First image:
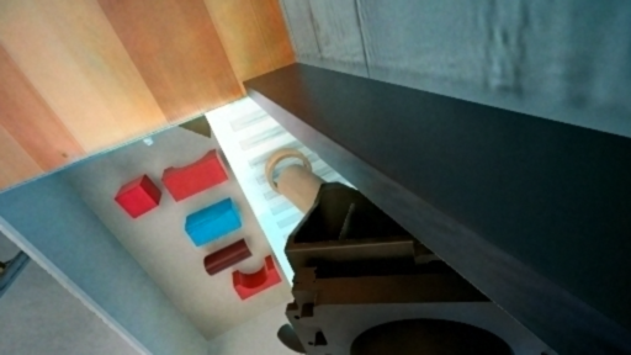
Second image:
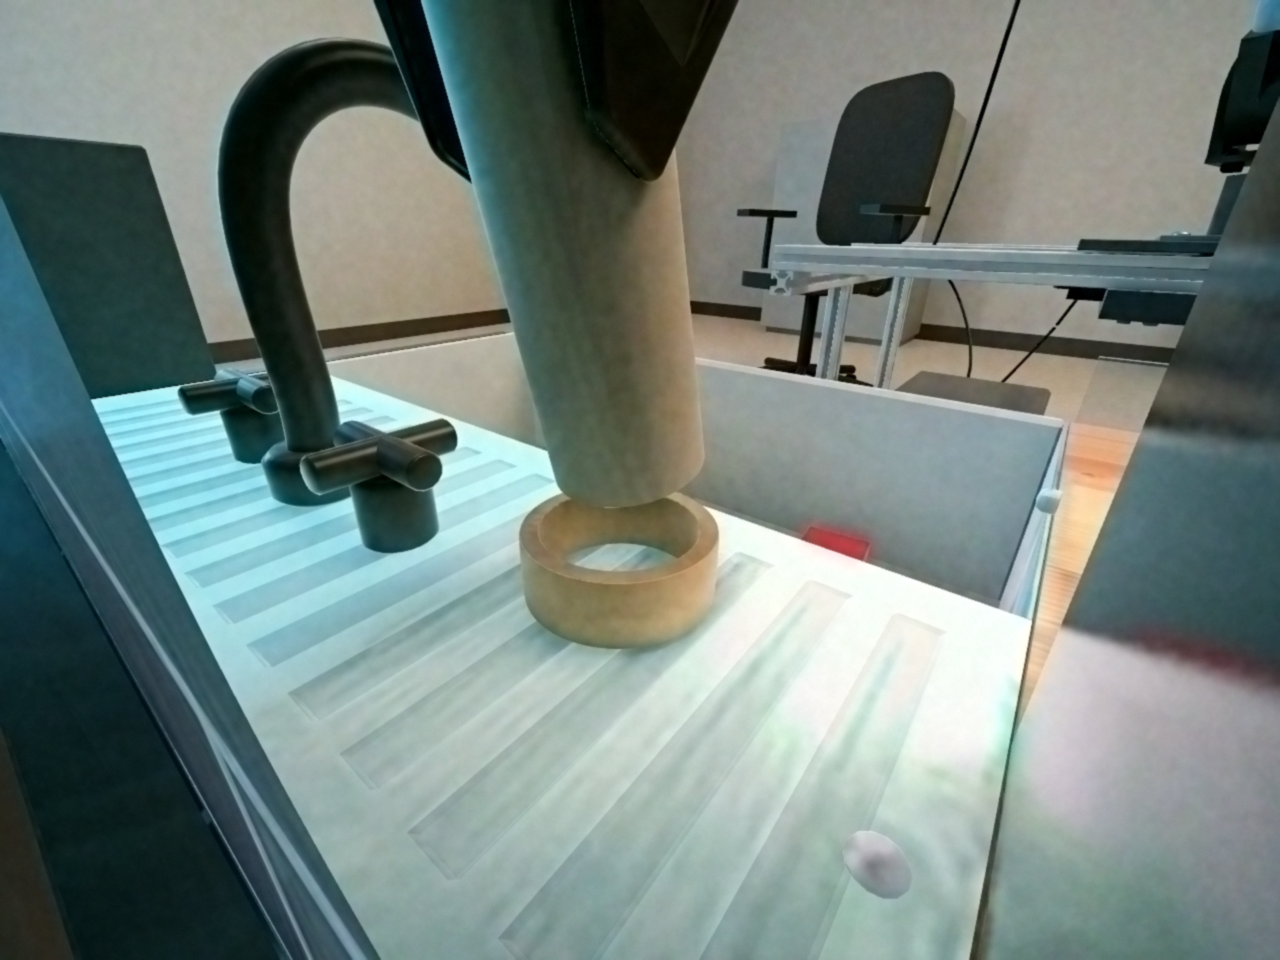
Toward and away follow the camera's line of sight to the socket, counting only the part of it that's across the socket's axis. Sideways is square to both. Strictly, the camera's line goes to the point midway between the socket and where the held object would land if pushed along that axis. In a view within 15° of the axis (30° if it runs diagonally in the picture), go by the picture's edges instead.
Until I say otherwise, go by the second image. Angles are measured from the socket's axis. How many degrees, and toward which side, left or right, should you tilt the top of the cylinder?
9 degrees, right

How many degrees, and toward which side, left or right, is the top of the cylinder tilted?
9 degrees, left

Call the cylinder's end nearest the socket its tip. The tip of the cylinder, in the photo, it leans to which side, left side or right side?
right

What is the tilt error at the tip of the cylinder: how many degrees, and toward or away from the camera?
8° away from the camera

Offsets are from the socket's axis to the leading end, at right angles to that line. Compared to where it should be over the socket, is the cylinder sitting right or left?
right

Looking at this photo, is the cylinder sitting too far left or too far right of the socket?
It's sitting too far right.
